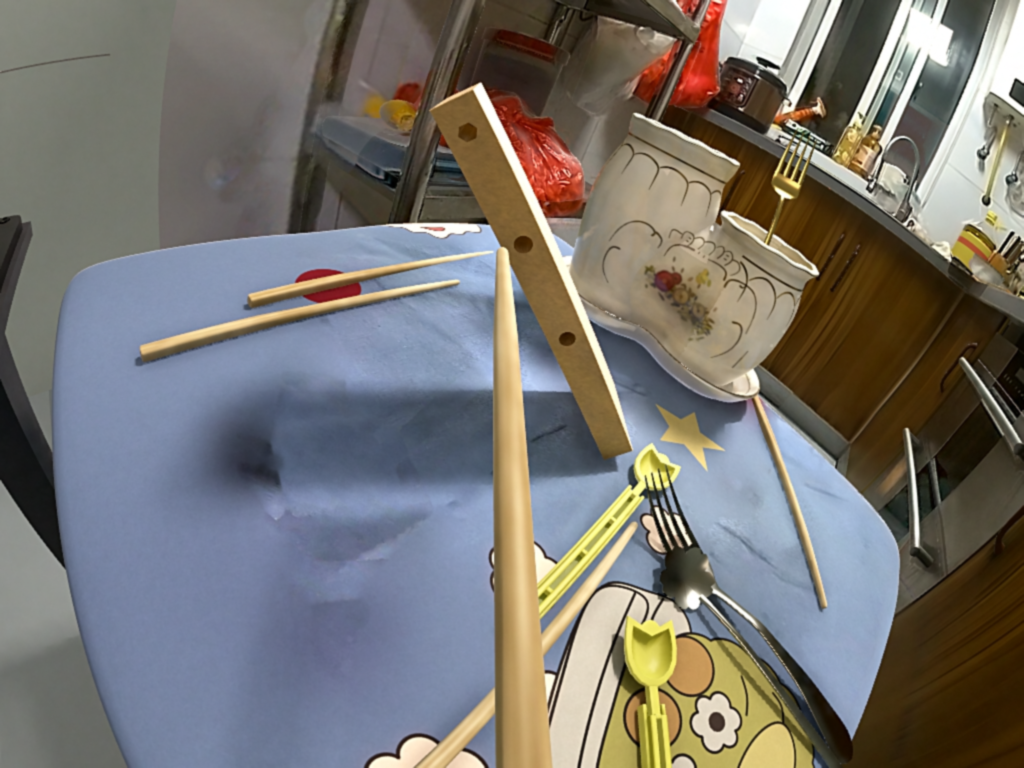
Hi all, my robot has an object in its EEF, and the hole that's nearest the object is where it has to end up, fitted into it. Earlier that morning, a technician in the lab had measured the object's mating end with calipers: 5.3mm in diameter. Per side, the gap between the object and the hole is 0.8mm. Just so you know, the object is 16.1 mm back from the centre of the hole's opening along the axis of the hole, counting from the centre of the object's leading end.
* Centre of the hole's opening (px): (523, 244)
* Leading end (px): (502, 251)
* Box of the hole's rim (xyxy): [513, 235, 532, 253]
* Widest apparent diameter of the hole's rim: 19 px
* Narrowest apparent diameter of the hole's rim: 18 px
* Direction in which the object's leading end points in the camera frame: [-0.03, -0.64, 0.77]
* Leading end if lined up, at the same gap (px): (525, 262)
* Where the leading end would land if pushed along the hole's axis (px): (502, 234)

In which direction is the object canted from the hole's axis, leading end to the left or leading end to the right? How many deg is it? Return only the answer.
0.8° left

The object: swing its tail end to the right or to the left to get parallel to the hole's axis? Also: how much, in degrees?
0.8° left

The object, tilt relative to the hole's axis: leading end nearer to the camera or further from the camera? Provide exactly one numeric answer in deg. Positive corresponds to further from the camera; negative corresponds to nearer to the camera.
-0.5

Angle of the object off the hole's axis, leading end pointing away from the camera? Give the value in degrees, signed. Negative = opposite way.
-0.5

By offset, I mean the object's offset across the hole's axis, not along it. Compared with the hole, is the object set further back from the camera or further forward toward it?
Further forward

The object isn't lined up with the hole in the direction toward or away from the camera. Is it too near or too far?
Too near
